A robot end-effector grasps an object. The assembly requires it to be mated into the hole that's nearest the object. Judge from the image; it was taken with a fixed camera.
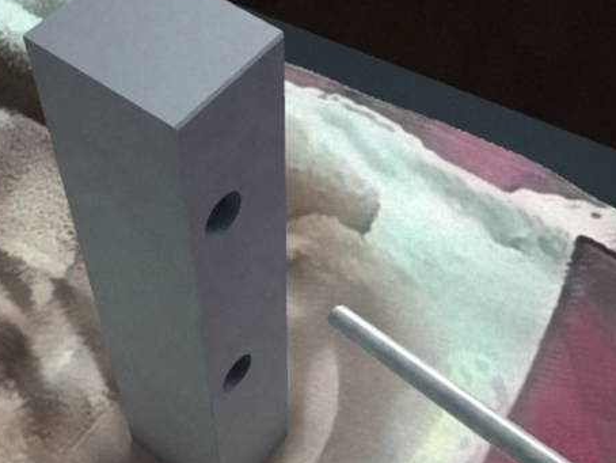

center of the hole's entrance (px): [223, 215]
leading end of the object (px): [332, 312]
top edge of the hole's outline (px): [238, 192]
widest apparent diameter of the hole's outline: 56 px
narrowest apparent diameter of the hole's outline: 24 px
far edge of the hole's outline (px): [233, 222]
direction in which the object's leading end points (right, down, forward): [-0.79, -0.55, 0.28]
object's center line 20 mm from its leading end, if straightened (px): [421, 369]
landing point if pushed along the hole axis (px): [226, 244]
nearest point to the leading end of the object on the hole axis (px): [334, 285]
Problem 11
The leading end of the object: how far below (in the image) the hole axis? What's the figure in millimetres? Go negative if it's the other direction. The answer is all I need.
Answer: 4
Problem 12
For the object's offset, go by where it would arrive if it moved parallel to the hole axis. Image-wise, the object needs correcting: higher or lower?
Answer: Higher
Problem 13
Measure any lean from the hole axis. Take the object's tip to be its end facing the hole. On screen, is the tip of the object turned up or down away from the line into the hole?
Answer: up
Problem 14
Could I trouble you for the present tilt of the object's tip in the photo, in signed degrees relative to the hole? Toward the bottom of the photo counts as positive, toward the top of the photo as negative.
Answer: -3°
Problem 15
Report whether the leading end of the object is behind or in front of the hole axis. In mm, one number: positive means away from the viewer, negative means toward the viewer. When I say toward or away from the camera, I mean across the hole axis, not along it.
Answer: 8
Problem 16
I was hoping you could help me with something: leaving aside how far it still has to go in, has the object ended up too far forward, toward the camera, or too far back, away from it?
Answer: back
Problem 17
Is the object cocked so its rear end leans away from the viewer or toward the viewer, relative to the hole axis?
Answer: away
